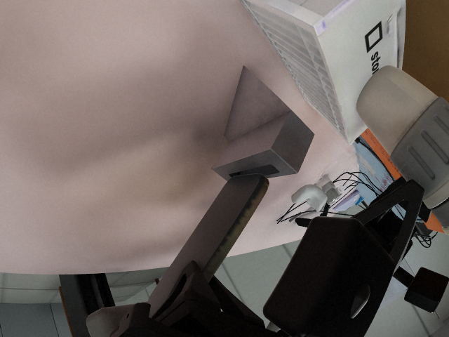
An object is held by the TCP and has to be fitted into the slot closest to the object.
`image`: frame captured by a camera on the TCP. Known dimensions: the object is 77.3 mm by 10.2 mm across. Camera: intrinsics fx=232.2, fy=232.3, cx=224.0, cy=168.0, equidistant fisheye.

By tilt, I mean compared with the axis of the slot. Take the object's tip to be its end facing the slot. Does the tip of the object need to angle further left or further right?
Further left

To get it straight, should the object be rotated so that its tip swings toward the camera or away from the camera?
Away from the camera

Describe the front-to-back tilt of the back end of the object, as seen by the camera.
Leaning away from the camera

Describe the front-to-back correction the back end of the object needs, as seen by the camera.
Leaning toward the camera
